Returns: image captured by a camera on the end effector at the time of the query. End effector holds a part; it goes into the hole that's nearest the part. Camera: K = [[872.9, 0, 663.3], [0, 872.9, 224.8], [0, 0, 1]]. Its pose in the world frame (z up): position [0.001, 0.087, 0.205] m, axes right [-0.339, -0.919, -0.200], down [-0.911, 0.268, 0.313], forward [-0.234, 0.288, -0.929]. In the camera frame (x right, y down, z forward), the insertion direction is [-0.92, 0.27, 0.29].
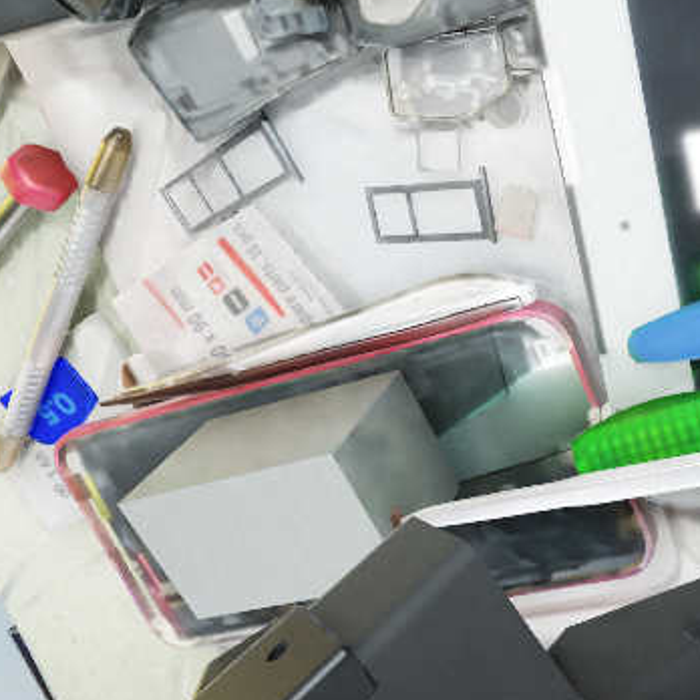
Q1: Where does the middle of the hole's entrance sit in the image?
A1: (400, 524)

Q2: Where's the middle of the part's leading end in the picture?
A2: (400, 522)

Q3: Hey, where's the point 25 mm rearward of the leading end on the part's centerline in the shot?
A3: (482, 508)

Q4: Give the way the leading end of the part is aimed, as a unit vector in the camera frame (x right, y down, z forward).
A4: [-0.84, 0.28, 0.46]

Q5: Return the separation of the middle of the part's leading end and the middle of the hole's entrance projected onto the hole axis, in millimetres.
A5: 2.1

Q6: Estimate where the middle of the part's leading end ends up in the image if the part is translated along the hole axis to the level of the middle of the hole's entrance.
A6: (393, 524)

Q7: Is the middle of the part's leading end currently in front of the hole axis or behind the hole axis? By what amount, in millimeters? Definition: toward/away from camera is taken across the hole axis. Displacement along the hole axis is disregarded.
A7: 2.7 mm in front

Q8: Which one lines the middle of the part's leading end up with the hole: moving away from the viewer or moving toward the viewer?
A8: Away

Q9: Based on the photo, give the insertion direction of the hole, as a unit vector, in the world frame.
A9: [0.00, 1.00, 0.00]

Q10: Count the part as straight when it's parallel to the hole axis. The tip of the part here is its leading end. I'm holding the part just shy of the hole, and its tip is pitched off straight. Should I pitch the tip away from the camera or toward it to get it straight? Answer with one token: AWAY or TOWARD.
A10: TOWARD

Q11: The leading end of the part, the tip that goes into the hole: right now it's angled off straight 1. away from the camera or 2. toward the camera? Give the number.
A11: 1

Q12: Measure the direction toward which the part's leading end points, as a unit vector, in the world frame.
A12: [-0.08, 0.98, -0.17]

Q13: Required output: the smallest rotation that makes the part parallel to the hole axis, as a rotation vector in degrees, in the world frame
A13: [10, 0, -5]

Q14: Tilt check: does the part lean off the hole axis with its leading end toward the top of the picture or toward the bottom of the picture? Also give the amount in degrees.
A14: 1 deg up

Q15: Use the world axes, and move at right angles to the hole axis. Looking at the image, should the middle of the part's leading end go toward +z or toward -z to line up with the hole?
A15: -z
